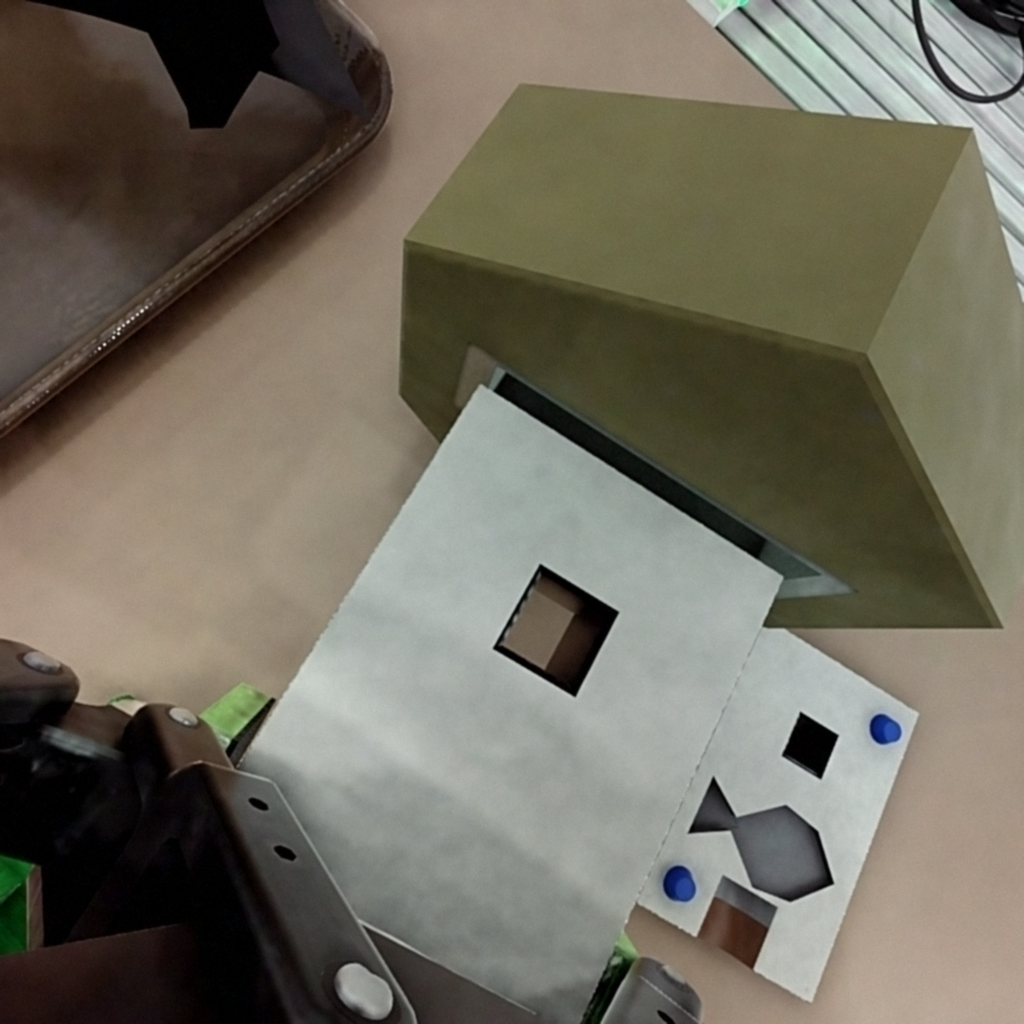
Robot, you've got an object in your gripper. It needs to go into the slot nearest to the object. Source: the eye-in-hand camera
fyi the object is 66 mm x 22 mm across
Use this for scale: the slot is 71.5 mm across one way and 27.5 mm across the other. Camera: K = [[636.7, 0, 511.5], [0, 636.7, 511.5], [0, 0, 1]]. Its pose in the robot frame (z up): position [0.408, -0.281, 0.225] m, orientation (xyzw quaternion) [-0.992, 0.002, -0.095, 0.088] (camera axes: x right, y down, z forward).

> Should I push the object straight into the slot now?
Not yet. Shift the object 3.1 mm right and 3.9 mm away from the camera. Then guide it straight in.
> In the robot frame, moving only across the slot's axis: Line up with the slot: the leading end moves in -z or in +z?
-z
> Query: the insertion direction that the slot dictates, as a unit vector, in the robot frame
[0.53, 0.85, 0.00]
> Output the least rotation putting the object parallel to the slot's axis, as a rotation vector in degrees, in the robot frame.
[-1, 1, -1]
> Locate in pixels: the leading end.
(615, 493)
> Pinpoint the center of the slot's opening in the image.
(635, 488)
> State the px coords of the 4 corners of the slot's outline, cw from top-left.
(497, 366), (823, 575), (743, 584), (477, 415)
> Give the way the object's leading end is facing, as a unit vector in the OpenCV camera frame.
[0.49, -0.84, 0.23]
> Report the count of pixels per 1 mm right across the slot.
5.0
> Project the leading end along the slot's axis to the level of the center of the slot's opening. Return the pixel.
(625, 475)
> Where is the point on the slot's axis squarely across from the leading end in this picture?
(625, 506)
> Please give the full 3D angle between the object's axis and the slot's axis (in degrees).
1°
